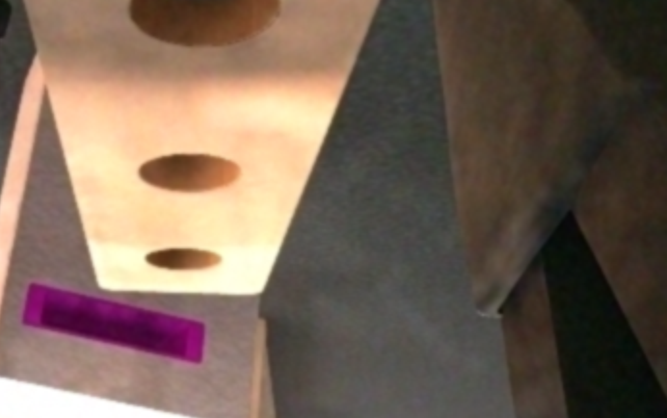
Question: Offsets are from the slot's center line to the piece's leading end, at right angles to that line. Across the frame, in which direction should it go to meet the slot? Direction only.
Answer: left

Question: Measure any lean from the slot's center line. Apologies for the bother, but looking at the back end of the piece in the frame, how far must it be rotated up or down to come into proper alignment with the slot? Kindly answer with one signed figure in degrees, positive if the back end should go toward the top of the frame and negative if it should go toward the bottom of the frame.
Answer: +3°

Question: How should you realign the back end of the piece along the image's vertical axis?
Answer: Tilt it up

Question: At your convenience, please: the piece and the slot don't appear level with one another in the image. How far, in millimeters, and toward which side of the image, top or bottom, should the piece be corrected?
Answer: Toward the bottom, 1.8 mm

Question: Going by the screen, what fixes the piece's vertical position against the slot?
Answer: Bring it lower

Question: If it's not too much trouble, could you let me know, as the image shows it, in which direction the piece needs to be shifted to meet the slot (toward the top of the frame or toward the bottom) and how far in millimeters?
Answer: Toward the bottom of the frame, 1.8 mm

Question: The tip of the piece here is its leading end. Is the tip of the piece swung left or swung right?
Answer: It's swung right.

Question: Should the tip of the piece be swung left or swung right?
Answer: It should be swung left.

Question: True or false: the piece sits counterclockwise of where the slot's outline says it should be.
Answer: True.

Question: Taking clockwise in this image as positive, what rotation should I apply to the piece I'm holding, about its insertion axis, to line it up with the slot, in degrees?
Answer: +6°
